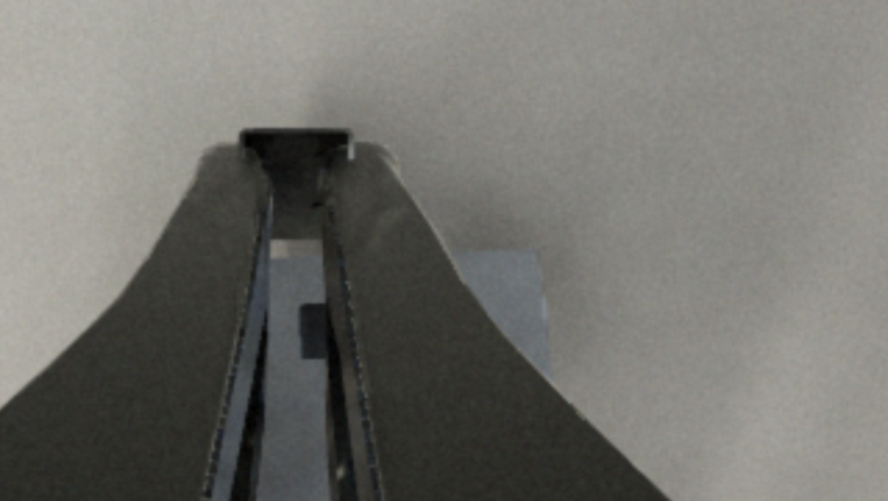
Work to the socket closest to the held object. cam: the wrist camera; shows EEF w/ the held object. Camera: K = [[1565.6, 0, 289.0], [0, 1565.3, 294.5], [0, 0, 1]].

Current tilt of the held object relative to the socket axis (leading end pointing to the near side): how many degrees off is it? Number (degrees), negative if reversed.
-8.4
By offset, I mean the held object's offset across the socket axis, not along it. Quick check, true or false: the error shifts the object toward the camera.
True
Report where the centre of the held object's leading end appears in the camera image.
[300, 259]
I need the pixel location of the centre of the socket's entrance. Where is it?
[352, 329]
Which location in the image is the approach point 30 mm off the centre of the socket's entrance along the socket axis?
[351, 161]
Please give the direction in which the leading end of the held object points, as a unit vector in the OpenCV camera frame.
[0.02, 0.38, 0.92]
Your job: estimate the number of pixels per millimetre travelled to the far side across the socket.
8.3
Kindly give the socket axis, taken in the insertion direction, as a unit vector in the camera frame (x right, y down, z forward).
[0.04, 0.51, 0.86]
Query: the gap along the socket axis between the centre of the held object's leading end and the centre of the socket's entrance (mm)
19.6 mm
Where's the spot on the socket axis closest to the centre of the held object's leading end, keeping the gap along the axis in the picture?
[351, 226]
